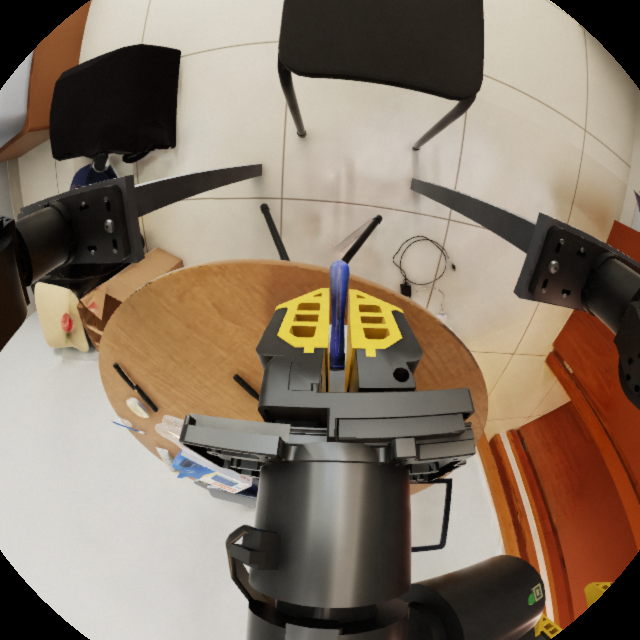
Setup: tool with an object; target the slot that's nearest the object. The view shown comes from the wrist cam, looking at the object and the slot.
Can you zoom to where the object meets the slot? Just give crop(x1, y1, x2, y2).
crop(280, 290, 380, 390)
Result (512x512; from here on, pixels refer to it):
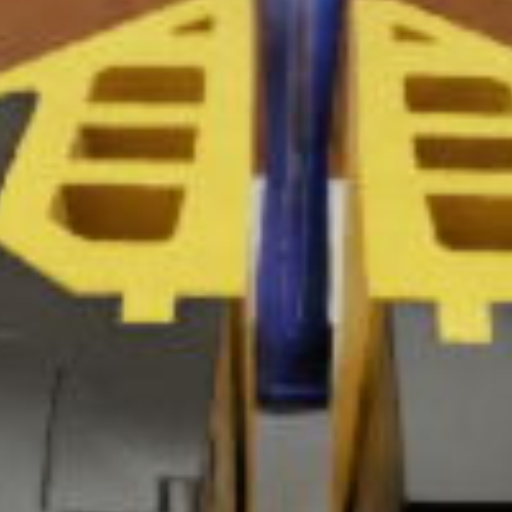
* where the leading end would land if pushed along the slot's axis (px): (288, 400)
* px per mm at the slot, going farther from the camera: 5.0

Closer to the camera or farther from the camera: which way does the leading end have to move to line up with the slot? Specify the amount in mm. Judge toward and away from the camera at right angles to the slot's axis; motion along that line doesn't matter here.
closer, 0.1 mm
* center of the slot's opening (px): (284, 400)
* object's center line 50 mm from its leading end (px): (300, 94)
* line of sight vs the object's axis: 44.2 degrees

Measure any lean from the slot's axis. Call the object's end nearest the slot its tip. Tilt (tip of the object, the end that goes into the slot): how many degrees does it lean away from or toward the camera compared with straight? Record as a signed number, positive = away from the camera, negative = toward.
2.3°

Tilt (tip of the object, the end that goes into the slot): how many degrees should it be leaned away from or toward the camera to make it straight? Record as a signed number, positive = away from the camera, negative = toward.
-2.3°
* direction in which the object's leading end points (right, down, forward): [0.01, 0.81, 0.58]
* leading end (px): (288, 399)
